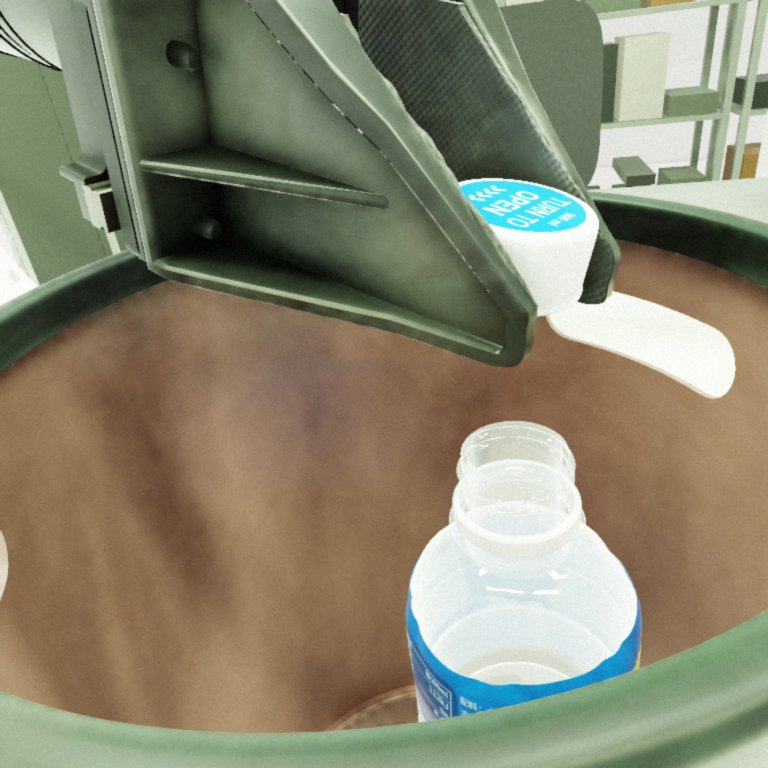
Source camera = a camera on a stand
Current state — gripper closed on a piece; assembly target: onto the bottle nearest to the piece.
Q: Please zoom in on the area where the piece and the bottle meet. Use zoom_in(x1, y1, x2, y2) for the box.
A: zoom_in(310, 160, 740, 590)
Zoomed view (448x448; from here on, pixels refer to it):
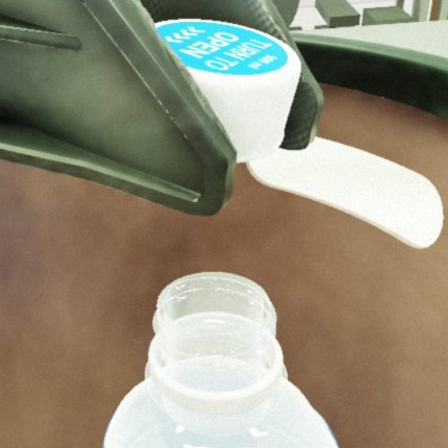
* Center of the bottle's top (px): (212, 301)
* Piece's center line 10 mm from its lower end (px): (211, 72)
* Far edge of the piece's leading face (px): (202, 88)
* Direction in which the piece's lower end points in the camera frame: [-0.07, 0.79, 0.61]
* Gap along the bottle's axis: 41.9 mm
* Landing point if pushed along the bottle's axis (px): (203, 298)
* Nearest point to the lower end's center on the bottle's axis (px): (211, 122)

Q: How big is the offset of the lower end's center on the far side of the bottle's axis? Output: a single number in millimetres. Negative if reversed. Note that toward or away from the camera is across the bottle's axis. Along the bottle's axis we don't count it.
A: 1.1

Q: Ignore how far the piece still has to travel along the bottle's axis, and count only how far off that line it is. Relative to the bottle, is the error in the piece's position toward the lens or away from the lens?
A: Away from the lens

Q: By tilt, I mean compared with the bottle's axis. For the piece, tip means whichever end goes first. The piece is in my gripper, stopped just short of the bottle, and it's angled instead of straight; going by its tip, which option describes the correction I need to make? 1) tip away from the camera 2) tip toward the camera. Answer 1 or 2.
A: 2

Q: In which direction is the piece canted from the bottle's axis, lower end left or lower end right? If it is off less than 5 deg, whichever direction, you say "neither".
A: Left

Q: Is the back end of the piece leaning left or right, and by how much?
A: Right, 12°

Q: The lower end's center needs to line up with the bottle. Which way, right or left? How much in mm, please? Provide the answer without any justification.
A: Right, 2.0 mm

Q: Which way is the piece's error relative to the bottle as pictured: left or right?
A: Left
